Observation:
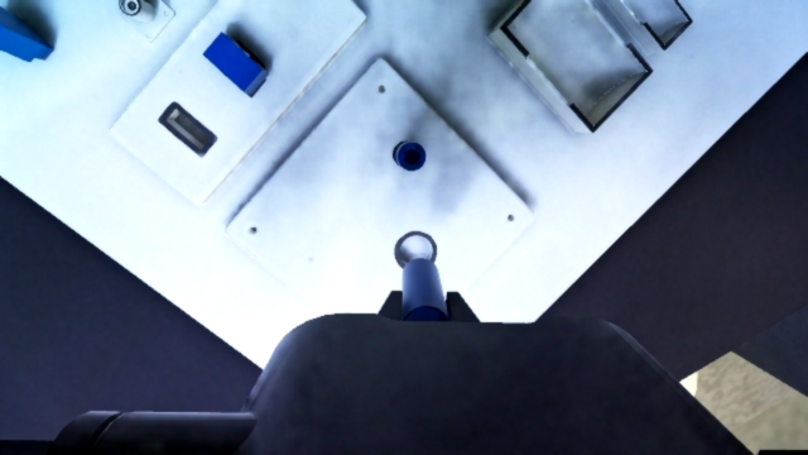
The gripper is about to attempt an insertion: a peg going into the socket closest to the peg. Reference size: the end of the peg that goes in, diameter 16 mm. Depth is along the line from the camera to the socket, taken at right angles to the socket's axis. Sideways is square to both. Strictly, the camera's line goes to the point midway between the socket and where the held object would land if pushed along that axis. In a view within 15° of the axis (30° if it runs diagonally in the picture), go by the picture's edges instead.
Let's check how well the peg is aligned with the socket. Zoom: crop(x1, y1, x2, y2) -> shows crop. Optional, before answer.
crop(350, 190, 500, 340)
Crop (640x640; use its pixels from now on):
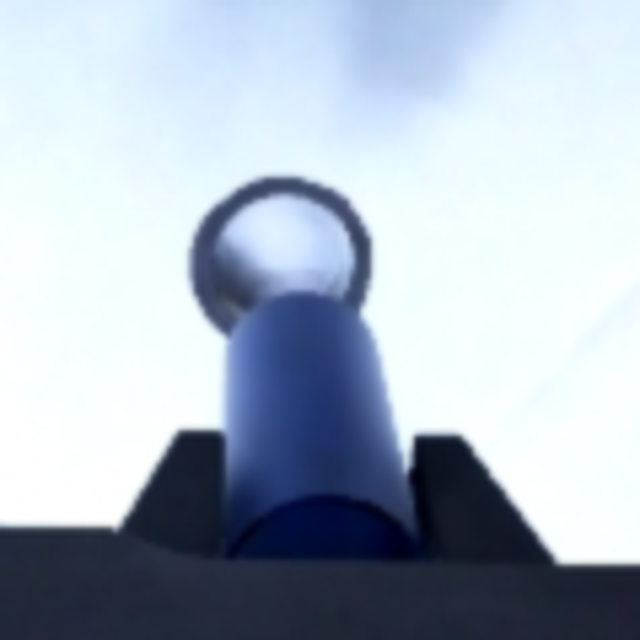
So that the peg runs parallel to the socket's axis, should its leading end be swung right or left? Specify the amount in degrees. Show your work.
Leading end at (301, 365)
30 mm back along its center line: (312, 487)
If it were straight, that would be at (353, 479)
The difference has a component of 40.2 px left
At about 11.65 px/mm, that's 40.2 / 11.65 = 3.5 mm
Its back end leans asin(3.5 / 30) = 7° that way, so its leading end points right
=> Left, 7 deg
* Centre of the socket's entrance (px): (283, 265)
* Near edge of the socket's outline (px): (253, 202)
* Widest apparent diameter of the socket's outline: 144 px
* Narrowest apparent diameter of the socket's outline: 137 px
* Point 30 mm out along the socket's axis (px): (323, 345)
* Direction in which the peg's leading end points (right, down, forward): [0.00, -0.25, 0.97]
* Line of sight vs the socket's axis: 18 deg
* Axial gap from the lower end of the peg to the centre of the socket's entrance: 35.1 mm
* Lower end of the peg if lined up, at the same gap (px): (330, 361)
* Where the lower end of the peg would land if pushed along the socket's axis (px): (258, 269)
